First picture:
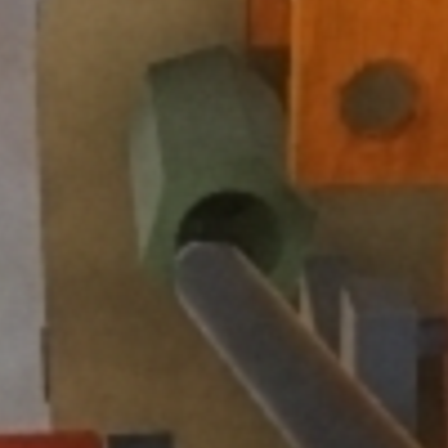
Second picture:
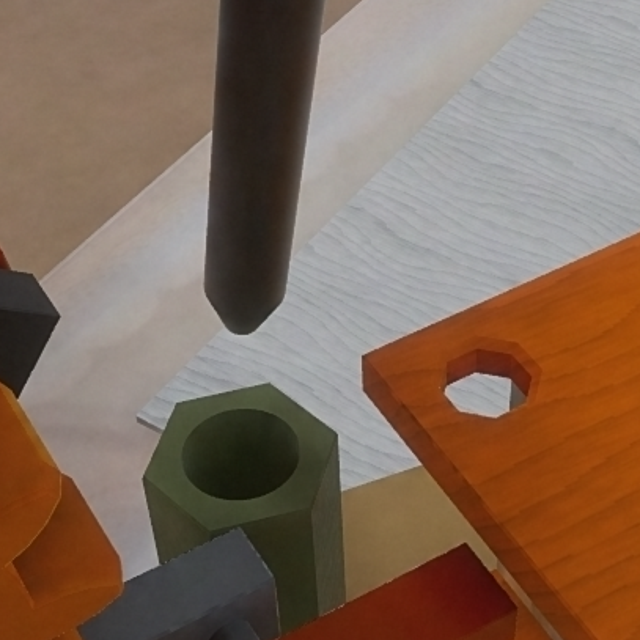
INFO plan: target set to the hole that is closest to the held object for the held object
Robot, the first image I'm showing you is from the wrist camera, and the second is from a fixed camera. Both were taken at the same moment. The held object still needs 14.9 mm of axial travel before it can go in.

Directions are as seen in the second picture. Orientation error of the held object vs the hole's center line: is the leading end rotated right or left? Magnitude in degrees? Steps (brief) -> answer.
Leading end at x=241, y=321
30 mm back along its center line: x=258, y=146
If it were straight, that would be at x=217, y=106
The difference has a component of 35.5 px right
At about 10.34 px/mm, that's 35.5 / 10.34 = 3.4 mm
Its tail end leans asin(3.4 / 30) = 7° that way, so its leading end points left
=> 7° left
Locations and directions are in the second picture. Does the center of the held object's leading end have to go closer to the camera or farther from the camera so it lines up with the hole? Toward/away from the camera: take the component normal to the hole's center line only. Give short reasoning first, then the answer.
The second picture: leading end at x=241, y=321, hole at x=240, y=453
The first picture: leading end at x=194, y=257, hole at x=230, y=241
Let g be the gap along the axis, d the offset away from the second picture's camera, and s the offset to the right in the second picture
s ≈ 1.8 mm
In the second picture it looks 14.7 mm out along the axis: 0.64 g + 0.77 d - 0.01 s = 14.7
In the first picture it looks 1.0 mm out along the axis: 0.39 g - 0.52 d - 0.76 s = 1.0
Solving: g = 15.0 mm, d = 6.7 mm
=> Closer
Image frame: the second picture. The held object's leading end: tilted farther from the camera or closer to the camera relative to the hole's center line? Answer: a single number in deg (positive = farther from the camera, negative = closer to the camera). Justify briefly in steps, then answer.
If it were straight, the held object would be seen about 45° from end-on
It's seen about 34° from end-on
Its tail end leans 45 - 34 = 11° closer to the camera, so its leading end points farther from the camera
=> 11
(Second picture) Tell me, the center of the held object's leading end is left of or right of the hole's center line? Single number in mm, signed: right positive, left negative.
1.8
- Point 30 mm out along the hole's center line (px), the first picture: x=253, y=344
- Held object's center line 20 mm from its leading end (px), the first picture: x=248, y=321
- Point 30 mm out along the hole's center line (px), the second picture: x=217, y=266
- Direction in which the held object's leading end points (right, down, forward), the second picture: [-0.14, 0.54, 0.83]
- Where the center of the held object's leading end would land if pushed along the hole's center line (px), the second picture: x=251, y=408
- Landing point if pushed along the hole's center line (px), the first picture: x=186, y=211
